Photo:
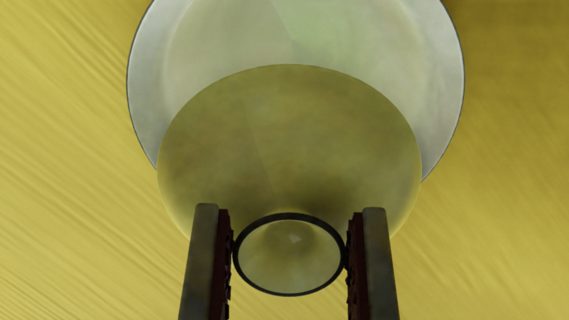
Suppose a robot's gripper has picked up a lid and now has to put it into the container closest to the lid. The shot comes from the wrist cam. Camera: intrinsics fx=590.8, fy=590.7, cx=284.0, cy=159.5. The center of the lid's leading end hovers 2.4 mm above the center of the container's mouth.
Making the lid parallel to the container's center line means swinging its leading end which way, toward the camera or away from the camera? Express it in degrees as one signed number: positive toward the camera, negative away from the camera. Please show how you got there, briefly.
If it were straight, the lid would be seen about 34° from end-on
It's seen about 37° from end-on
Its rear end leans 37 - 34 = 3° away from the camera, so its leading end points toward the camera
Answer: -3
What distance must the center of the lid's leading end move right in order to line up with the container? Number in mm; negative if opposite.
2.9
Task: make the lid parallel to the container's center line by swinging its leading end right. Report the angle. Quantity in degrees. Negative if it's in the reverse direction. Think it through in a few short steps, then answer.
Leading end at (288, 180)
30 mm back along its center line: (289, 255)
If it were straight, that would be at (291, 249)
The difference has a component of 2.2 px left
At about 4.11 px/mm, that's 2.2 / 4.11 = 0.5 mm
Its rear end leans asin(0.5 / 30) = 1° that way, so its leading end points right
Answer: -1
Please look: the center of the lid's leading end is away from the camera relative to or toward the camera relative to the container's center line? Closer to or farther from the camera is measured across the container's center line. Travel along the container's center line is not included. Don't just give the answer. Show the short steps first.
Leading end at (288, 180), container at (295, 103)
Gap along the axis ≈ 2.4 mm
Pushed straight in, it lands at (288, 176)
Its miss has a component of 71.9 px away from the camera
Scale that way ≈ 3.11 px/mm
Offset = 71.9 / 3.11 = 23.1 mm
Answer: Away
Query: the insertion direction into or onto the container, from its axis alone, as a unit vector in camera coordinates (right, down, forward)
[-0.01, -0.53, 0.85]
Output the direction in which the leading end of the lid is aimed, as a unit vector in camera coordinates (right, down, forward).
[0.00, -0.58, 0.82]
